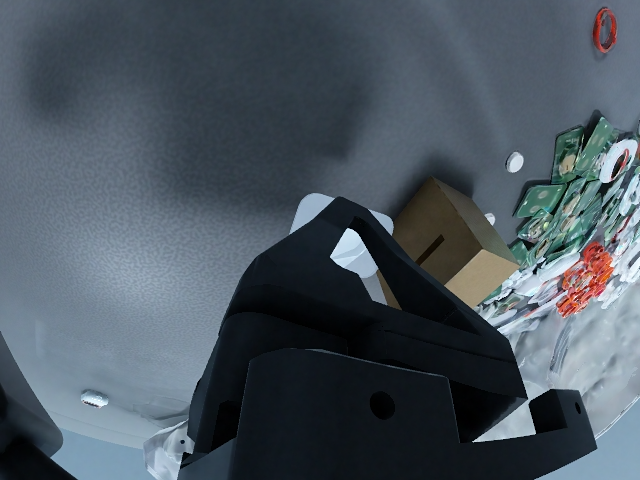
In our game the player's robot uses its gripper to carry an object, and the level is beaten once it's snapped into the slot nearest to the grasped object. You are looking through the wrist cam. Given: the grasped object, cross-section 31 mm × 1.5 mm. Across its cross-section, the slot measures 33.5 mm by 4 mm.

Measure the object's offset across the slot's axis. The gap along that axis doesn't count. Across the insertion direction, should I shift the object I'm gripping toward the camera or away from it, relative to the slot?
I should shift it toward the camera.
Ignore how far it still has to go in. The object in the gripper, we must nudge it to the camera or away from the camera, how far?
To the camera, 7.8 mm.
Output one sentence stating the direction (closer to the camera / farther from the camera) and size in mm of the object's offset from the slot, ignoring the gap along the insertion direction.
The object is 7.8 mm farther from the camera.
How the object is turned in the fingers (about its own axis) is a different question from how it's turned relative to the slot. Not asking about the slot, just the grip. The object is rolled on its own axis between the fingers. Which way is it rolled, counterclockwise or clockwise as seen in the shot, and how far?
Counterclockwise, 27°
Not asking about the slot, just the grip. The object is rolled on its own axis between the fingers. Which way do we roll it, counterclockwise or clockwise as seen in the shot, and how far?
Clockwise, 27°
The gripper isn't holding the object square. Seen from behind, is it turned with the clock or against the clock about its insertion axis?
It's turned against the clock.
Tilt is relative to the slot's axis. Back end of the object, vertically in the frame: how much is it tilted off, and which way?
2°, down
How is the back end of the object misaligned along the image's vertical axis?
Tilted down
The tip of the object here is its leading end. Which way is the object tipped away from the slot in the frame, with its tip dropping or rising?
rising
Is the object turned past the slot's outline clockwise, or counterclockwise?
counterclockwise
